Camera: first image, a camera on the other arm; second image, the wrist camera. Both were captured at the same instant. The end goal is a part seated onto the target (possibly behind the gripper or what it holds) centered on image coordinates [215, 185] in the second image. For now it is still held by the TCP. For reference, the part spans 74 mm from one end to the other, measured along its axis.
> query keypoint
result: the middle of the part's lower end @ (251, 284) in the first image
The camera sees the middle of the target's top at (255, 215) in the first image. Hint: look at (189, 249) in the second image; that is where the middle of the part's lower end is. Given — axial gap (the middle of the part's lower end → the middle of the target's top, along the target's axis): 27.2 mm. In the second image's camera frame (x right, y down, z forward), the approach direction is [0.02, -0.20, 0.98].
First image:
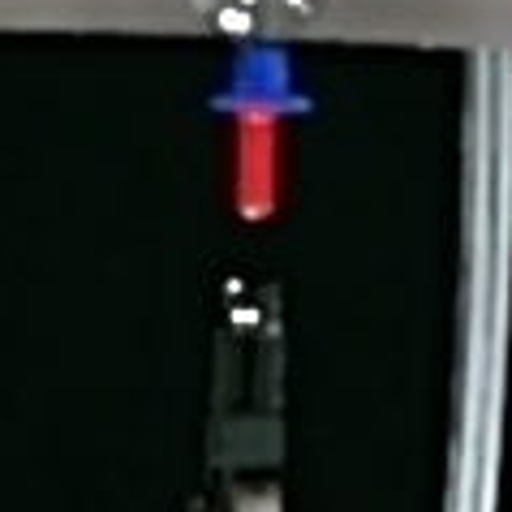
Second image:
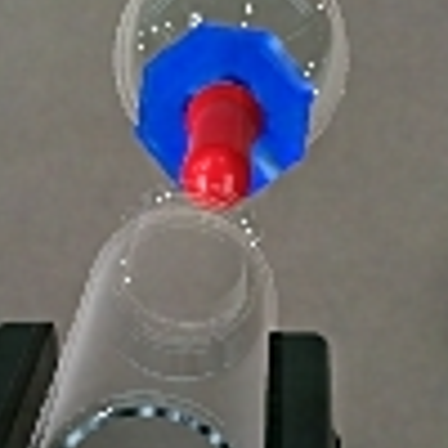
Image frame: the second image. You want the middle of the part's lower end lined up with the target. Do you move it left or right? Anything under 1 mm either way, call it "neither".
right
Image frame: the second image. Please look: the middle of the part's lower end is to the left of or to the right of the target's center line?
left
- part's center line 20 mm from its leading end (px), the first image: (249, 334)
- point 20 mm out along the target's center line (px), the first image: (254, 265)
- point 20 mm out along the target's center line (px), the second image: (210, 224)
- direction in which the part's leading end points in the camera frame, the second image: [0.02, -0.20, 0.98]
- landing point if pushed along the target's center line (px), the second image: (199, 192)
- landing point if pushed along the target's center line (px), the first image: (253, 215)
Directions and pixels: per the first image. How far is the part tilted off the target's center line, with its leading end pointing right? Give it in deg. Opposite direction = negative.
0
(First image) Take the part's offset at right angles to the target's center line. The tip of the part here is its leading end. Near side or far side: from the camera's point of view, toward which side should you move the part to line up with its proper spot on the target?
Far side
